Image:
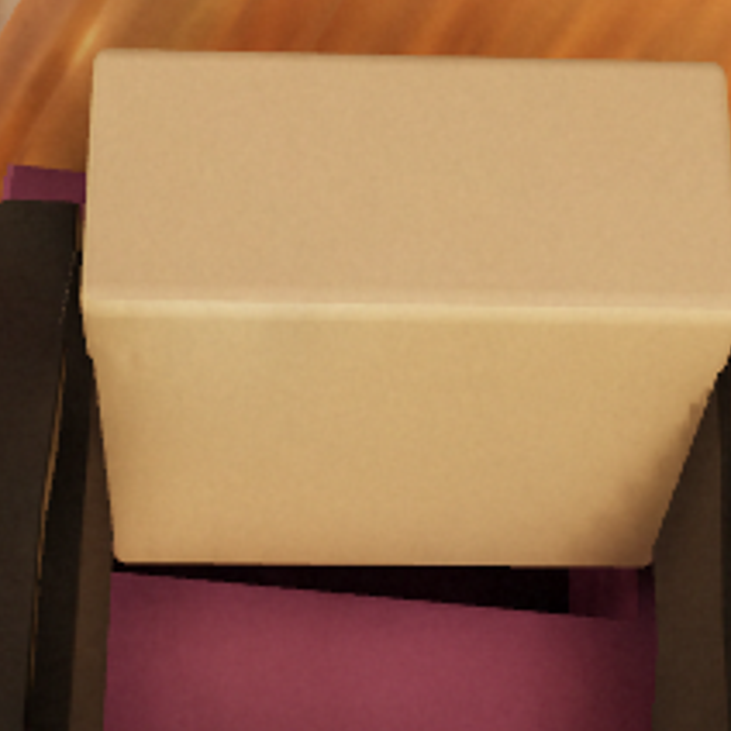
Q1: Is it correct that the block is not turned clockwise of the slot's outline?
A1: Yes
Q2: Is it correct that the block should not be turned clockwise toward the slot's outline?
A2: No
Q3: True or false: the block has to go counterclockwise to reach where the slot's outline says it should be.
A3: False.
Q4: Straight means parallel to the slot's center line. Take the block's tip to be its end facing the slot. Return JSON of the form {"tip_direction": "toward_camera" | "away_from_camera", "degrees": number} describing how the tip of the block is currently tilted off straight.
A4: {"tip_direction": "away_from_camera", "degrees": 7.6}
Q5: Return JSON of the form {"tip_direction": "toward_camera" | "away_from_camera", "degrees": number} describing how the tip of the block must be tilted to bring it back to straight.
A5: {"tip_direction": "toward_camera", "degrees": 7.6}
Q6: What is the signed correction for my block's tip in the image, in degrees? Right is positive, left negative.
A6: -3.9°
